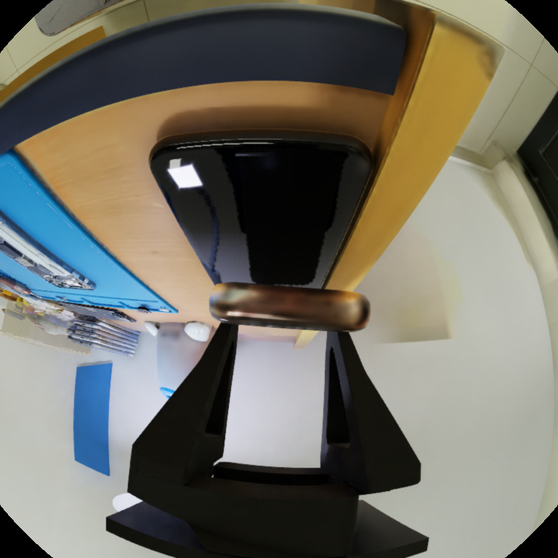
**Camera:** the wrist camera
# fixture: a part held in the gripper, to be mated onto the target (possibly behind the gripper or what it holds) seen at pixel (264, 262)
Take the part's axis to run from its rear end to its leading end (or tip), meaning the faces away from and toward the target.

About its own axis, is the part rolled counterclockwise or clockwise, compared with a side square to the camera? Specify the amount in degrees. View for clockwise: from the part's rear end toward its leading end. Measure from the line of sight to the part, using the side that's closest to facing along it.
Clockwise, 2 degrees
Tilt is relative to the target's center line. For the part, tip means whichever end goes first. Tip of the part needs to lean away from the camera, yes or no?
Yes
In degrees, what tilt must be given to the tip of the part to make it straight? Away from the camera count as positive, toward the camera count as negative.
+13°
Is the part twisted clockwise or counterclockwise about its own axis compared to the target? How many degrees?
Clockwise, 1 degree
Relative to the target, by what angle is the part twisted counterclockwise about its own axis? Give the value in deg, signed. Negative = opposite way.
-1
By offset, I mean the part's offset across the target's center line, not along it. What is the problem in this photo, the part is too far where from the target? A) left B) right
B
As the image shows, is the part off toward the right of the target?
Yes
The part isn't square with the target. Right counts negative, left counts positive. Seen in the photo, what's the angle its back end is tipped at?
2°
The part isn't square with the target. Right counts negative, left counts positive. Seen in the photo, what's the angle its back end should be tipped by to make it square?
-2°
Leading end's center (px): (285, 302)
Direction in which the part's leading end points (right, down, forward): [0.08, -0.98, 0.18]
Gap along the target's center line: 20.1 mm
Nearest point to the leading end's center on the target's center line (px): (261, 301)
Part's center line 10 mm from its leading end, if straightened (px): (284, 323)
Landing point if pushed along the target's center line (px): (286, 263)
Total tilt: 13 degrees
